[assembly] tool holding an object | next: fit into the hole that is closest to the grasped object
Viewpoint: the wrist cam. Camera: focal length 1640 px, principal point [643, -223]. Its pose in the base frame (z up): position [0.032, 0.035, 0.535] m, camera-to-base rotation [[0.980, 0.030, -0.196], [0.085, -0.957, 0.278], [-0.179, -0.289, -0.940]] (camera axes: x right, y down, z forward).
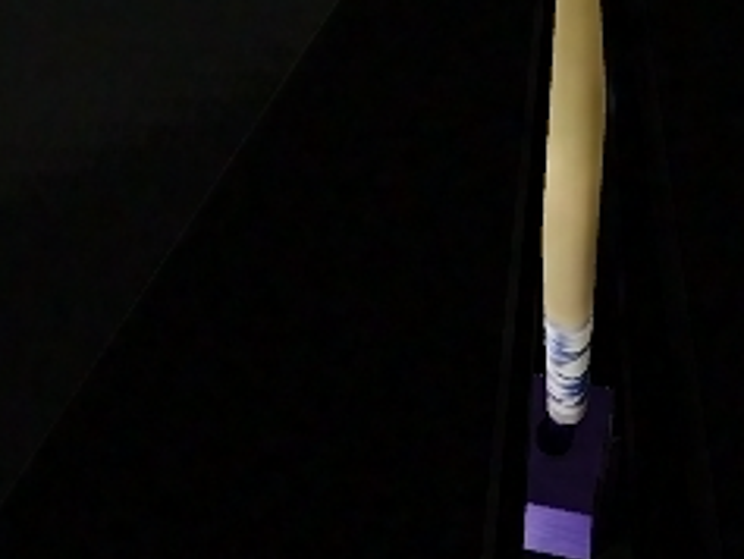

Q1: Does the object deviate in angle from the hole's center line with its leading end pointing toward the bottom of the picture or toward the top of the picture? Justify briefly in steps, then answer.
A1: Leading end at [567, 404]
50 mm back along its center line: [568, 342]
If it were straight, that would be at [566, 315]
The difference has a component of 26.6 px toward the bottom of the picture
At about 6.21 px/mm, that's 26.6 / 6.21 = 4.3 mm
Its rear end leans asin(4.3 / 50) = 5° that way, so its leading end points toward the top of the picture
Answer: up

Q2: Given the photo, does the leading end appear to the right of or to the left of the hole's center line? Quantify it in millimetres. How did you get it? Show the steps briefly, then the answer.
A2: Leading end at [567, 404], hole at [554, 435]
Gap along the axis ≈ 39.9 mm
Pushed straight in, it lands at [568, 460]
Its miss has a component of 14.4 px to the right
Scale that way ≈ 4.83 px/mm
Offset = 14.4 / 4.83 = 3.0 mm
Answer: 3.0 mm right

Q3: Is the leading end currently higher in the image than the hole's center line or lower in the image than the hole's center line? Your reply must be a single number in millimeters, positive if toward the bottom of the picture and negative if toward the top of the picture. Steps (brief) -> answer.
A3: Leading end at [567, 404], hole at [554, 435]
Gap along the axis ≈ 39.9 mm
Pushed straight in, it lands at [568, 460]
Its miss has a component of 24.8 px toward the bottom of the picture
Scale that way ≈ 5.06 px/mm
Offset = 24.8 / 5.06 = 4.9 mm
Answer: 4.9

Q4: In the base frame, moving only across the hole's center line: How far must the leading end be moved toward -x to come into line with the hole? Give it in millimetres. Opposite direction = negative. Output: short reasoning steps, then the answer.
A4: Move to the right ≈ -3.0 mm, along [0.97, 0.07, -0.21]
Move toward the bottom of the picture ≈ -4.9 mm, along [0.14, -0.93, 0.33]
x: -3.0 × 0.97 + -4.9 × 0.14 = -3.6 mm
Answer: 3.6

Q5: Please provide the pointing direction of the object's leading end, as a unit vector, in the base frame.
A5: [-0.19, -0.27, -0.94]

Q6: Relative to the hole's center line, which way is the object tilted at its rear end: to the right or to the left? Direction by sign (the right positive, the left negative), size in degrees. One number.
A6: 1

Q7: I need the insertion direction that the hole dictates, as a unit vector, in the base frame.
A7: [-0.17, -0.35, -0.92]
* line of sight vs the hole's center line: 15°
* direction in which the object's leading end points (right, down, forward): [-0.04, 0.53, 0.85]
